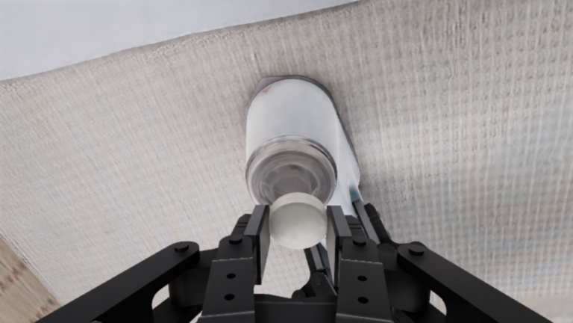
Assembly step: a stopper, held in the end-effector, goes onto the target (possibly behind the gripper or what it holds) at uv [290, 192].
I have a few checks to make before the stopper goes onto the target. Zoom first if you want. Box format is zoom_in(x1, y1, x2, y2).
zoom_in(230, 160, 350, 280)
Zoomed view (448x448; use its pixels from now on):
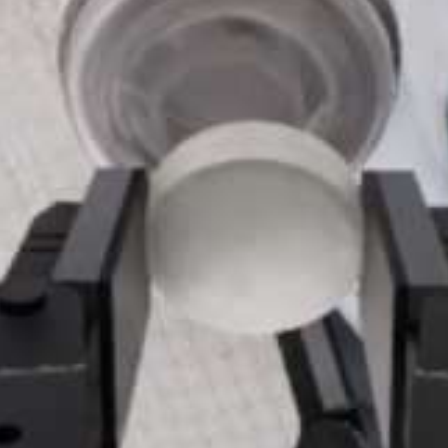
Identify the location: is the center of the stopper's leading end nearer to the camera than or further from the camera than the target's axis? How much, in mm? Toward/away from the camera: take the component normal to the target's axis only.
Further, 2.3 mm
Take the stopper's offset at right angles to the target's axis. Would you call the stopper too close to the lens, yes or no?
No
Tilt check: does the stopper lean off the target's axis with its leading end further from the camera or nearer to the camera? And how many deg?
Further, 1°
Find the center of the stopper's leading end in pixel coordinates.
(254, 211)
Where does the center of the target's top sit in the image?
(227, 121)
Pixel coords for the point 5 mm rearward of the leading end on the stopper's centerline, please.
(253, 235)
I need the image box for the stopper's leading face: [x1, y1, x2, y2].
[146, 121, 361, 294]
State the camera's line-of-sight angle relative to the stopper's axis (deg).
38°
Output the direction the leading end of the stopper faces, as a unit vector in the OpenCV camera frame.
[0.03, -0.48, 0.88]
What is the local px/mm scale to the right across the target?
6.6
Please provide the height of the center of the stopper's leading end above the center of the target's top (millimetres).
18.4 mm
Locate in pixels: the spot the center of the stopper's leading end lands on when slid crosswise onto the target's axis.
(225, 198)
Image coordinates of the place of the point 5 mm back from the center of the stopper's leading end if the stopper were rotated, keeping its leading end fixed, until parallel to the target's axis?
(254, 235)
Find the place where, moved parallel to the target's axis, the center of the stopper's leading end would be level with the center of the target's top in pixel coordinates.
(253, 134)
